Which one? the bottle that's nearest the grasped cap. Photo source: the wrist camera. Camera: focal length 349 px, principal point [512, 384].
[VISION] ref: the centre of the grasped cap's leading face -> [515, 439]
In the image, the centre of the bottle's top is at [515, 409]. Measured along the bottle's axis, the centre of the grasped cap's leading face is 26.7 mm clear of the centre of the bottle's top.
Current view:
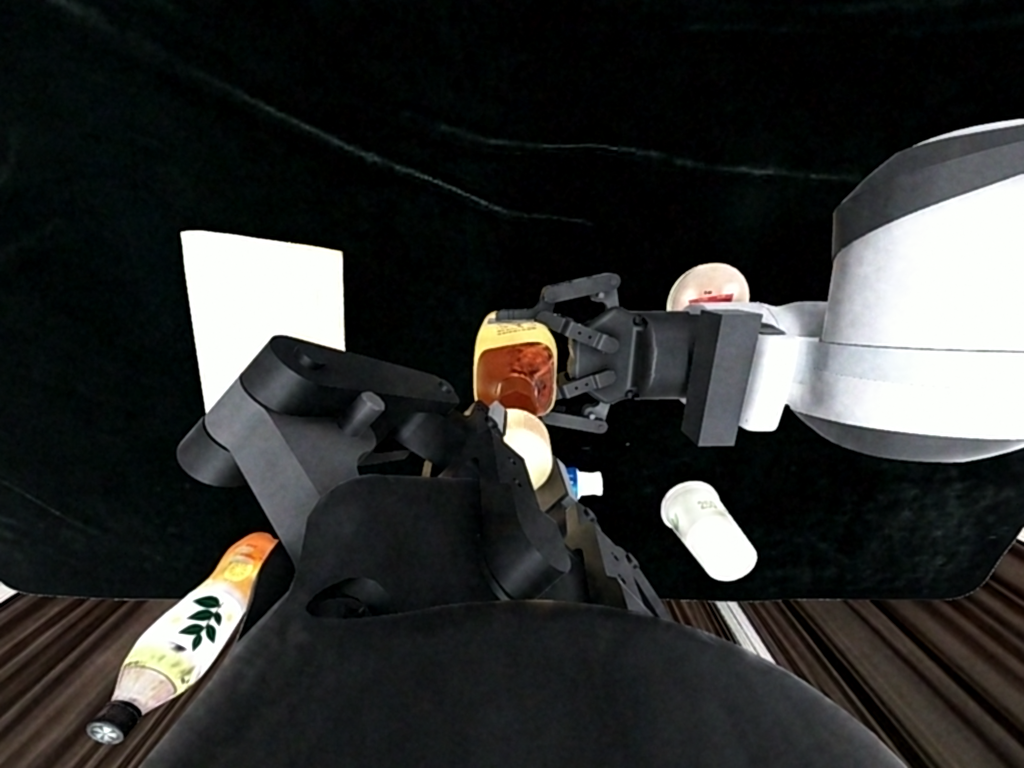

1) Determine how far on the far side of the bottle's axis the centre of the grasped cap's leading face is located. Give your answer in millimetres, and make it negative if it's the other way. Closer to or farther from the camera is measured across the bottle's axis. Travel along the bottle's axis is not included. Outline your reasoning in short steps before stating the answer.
Leading end at [515, 439], bottle at [515, 409]
Gap along the axis ≈ 26.7 mm
Pushed straight on, it lands at [515, 416]
Its miss has a component of 6.8 px further from the camera
Scale that way ≈ 1.7 px/mm
Offset = 6.8 / 1.7 = 4.0 mm
Answer: 4.0
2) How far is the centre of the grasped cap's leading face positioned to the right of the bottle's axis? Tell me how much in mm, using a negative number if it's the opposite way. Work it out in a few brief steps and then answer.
Leading end at [515, 439], bottle at [515, 409]
Gap along the axis ≈ 26.7 mm
Pushed straight on, it lands at [515, 416]
Its miss has a component of 0.8 px to the left
Scale that way ≈ 1.85 px/mm
Offset = 0.8 / 1.85 = 0.4 mm
Answer: -0.4
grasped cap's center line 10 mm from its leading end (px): [515, 447]
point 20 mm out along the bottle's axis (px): [516, 425]
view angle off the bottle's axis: 23°
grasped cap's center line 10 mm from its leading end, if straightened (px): [515, 450]
